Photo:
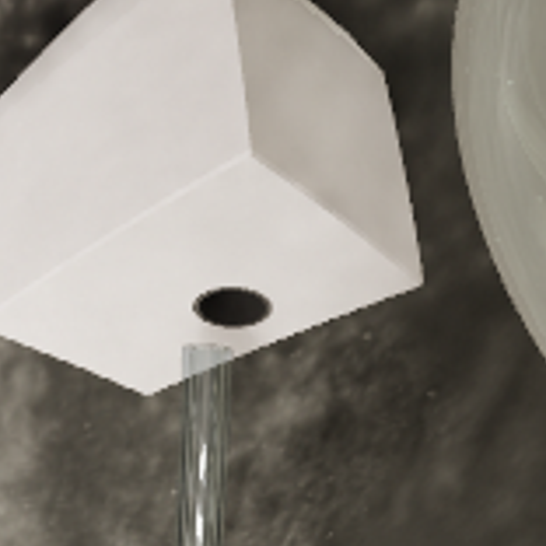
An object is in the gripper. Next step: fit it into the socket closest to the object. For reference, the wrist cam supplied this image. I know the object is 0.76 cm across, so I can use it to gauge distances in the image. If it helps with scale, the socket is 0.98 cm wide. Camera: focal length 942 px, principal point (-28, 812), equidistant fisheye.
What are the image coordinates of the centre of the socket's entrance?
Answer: (232, 308)
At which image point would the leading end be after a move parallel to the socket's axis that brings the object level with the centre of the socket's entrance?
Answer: (206, 325)
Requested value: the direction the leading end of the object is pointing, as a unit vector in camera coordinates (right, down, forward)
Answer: [0.02, -0.93, -0.37]
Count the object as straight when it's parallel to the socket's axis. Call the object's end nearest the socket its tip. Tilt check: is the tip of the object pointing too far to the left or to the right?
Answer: right
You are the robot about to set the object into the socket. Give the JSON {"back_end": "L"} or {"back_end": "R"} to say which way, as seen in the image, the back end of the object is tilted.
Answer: {"back_end": "L"}
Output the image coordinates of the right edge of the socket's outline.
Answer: (266, 308)
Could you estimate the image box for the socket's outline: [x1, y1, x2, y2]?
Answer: [198, 289, 266, 325]
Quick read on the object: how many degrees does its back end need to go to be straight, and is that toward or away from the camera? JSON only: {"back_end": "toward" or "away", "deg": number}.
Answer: {"back_end": "toward", "deg": 22.6}
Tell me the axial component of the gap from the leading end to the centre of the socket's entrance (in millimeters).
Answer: 4 mm
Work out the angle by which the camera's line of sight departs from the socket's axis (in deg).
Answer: 57.7 degrees
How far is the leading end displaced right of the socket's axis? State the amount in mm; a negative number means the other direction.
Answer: -4
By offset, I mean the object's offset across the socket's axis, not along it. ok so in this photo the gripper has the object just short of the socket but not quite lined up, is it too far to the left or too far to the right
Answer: too far to the left
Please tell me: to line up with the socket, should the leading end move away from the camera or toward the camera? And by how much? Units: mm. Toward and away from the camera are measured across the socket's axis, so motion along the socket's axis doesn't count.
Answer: Toward, 5 mm
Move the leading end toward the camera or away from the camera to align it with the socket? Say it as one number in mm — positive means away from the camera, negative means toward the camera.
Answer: -5
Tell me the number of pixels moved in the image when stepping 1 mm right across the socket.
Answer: 6.9
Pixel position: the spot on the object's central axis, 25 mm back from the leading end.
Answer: (200, 511)
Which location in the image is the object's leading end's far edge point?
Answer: (208, 349)
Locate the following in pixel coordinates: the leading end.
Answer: (207, 346)
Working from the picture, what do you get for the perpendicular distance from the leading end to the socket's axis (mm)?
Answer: 6 mm
